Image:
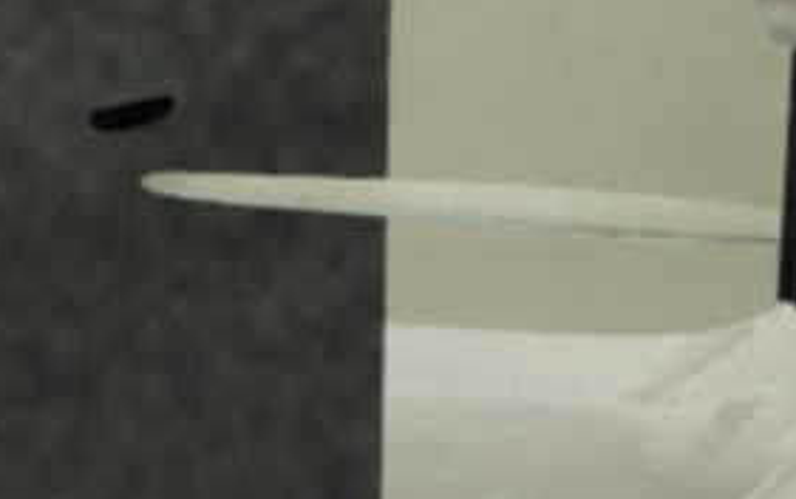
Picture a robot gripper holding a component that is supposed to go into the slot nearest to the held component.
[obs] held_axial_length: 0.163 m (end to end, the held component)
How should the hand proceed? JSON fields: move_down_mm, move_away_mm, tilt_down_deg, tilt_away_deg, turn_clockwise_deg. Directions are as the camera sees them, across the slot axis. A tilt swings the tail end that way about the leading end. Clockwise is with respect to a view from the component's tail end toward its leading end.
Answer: {"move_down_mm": -5.4, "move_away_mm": 0.1, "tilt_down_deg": 4, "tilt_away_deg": -10, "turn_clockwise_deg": 0}
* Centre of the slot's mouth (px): (131, 115)
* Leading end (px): (142, 178)
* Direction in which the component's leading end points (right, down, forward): [-0.84, -0.11, 0.53]
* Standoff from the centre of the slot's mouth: 3 mm
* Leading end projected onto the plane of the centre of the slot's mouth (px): (119, 173)
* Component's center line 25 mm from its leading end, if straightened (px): (351, 222)
